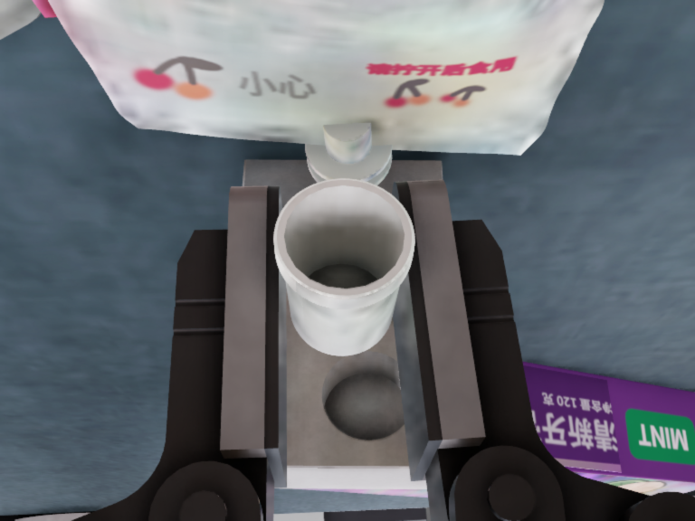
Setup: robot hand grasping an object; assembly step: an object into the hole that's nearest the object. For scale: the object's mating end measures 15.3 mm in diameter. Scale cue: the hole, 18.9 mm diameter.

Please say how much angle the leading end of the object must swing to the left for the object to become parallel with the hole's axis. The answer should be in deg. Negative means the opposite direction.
-1

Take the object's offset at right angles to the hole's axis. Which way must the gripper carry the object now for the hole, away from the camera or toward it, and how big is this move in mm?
Away from the camera, 5.2 mm.

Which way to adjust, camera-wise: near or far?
Far.

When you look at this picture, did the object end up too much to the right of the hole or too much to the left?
left

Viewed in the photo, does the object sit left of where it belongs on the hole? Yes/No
Yes
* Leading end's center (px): [341, 313]
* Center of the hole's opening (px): [368, 394]
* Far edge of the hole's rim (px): [369, 351]
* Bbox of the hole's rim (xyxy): [321, 351, 414, 440]
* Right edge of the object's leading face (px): [391, 315]
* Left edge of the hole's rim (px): [321, 392]
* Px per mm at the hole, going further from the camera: 4.7
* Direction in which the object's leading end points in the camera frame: [-0.02, 0.49, 0.87]
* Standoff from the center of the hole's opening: 50.8 mm
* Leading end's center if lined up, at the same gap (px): [376, 282]
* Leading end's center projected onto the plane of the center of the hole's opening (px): [342, 418]
